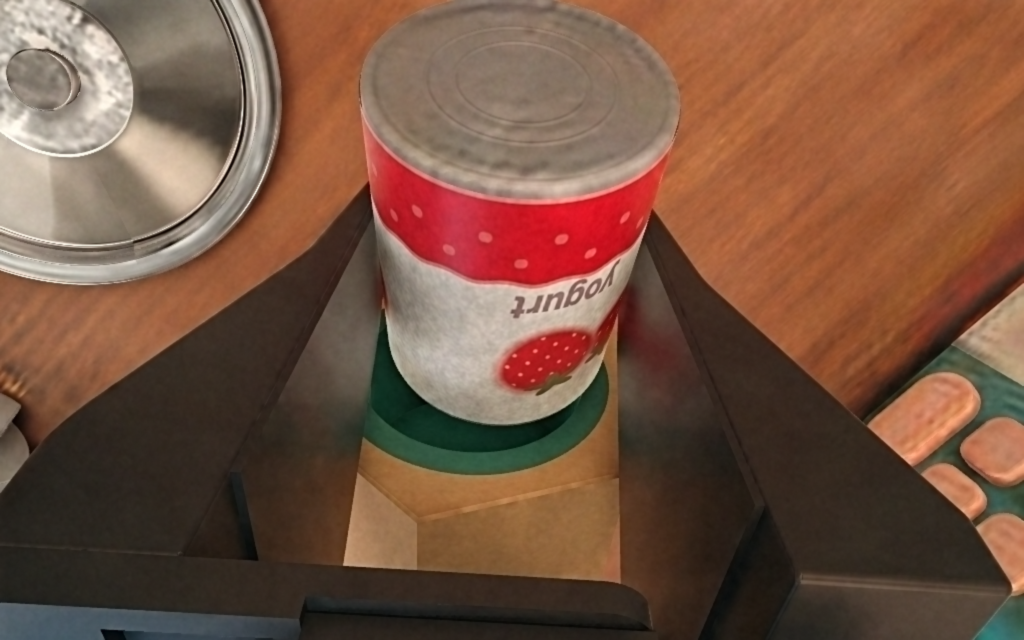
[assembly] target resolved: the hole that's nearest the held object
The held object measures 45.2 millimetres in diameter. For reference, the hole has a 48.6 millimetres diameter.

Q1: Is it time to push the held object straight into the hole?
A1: Not yet. Swing the held object's back end 16 degrees to the far side, pivoting on its leading end. Move the held object 4.6 mm left. Then push it straight in.

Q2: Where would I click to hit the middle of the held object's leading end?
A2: (497, 331)

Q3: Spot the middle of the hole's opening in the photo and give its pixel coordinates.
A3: (473, 368)

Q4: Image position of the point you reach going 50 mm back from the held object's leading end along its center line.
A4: (516, 142)

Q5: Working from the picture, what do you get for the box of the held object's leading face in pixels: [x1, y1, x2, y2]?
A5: [390, 252, 602, 426]

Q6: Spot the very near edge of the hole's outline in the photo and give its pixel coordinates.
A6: (465, 452)

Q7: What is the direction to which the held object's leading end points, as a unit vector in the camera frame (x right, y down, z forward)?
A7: [-0.07, 0.59, 0.80]

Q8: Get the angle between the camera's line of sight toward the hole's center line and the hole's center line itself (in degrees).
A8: 49 degrees

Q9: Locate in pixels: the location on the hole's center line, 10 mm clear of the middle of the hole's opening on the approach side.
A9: (475, 332)

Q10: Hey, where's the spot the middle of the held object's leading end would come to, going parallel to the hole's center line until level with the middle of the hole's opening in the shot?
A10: (494, 370)

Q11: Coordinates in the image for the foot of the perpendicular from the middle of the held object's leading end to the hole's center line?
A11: (476, 329)

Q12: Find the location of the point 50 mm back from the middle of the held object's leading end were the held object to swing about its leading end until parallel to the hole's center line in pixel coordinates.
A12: (518, 97)
